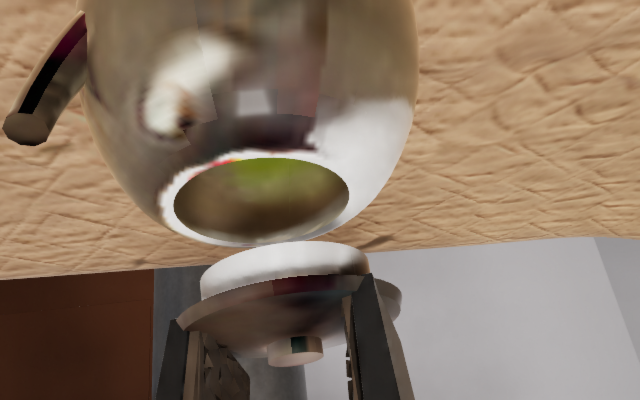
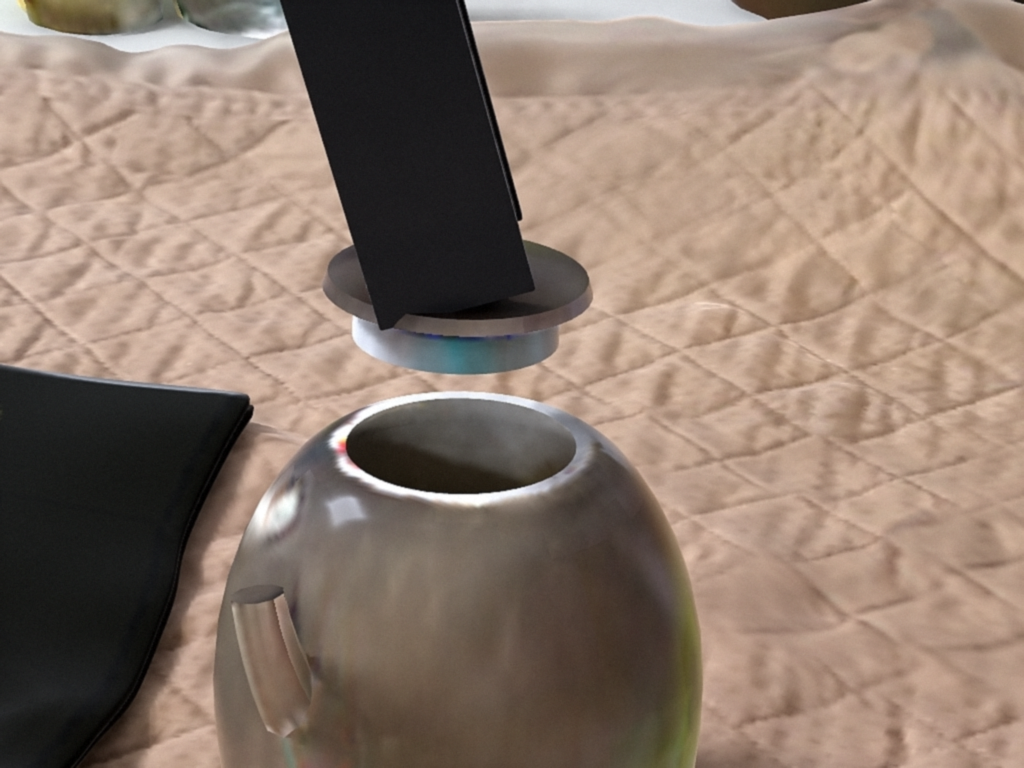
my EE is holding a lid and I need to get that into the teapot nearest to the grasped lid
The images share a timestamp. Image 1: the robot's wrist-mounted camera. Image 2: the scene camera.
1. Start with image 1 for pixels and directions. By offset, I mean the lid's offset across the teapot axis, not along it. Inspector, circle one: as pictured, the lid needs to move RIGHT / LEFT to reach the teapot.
Left
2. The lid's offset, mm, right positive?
3.6 mm
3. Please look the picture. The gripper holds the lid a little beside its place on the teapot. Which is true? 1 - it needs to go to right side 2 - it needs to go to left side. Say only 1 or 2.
2
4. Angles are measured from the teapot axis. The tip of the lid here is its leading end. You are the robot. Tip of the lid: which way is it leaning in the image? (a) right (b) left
b
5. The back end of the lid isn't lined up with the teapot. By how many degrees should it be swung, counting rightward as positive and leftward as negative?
-2°
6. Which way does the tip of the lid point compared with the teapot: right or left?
Left
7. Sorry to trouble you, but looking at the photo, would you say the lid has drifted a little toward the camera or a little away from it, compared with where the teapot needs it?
toward
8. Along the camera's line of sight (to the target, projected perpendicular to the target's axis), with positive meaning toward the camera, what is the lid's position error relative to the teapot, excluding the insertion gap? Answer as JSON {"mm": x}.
{"mm": 2.1}
